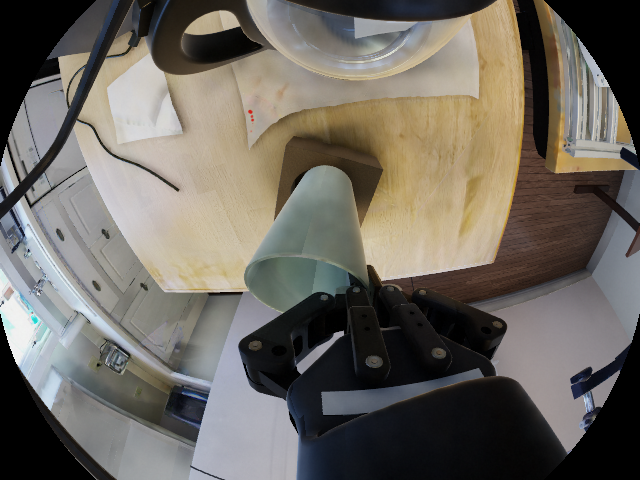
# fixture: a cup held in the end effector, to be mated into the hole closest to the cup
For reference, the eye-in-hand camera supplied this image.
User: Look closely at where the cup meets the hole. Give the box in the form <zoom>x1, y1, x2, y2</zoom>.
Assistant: <zoom>170, 80, 450, 360</zoom>
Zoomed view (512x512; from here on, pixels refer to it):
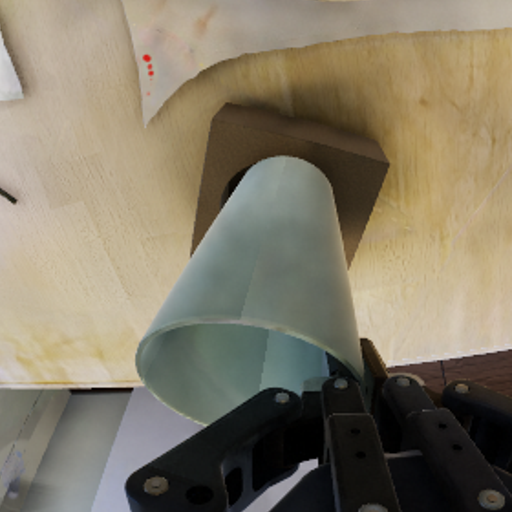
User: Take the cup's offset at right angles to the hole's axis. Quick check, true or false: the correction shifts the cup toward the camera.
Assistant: False
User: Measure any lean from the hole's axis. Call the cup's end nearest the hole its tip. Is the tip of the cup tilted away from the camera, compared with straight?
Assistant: No
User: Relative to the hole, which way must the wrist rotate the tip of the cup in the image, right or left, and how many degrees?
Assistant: Left, 3 degrees
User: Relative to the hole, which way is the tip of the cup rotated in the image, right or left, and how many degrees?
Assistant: Right, 3 degrees
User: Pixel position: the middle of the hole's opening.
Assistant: (273, 211)
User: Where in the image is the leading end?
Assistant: (286, 196)
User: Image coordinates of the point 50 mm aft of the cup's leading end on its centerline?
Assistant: (274, 253)
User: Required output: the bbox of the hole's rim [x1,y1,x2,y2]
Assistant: [219, 161, 326, 257]
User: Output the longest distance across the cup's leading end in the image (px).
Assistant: 94 px
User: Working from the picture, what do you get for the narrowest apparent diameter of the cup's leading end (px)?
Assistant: 77 px
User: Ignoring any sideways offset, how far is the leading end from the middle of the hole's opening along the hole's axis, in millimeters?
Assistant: Can't tell exactly from this far: about 0 to 20 mm. A closer look would settle it.
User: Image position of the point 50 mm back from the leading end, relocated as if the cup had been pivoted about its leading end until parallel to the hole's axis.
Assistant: (282, 239)
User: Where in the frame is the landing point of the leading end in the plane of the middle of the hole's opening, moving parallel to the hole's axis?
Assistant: (287, 188)
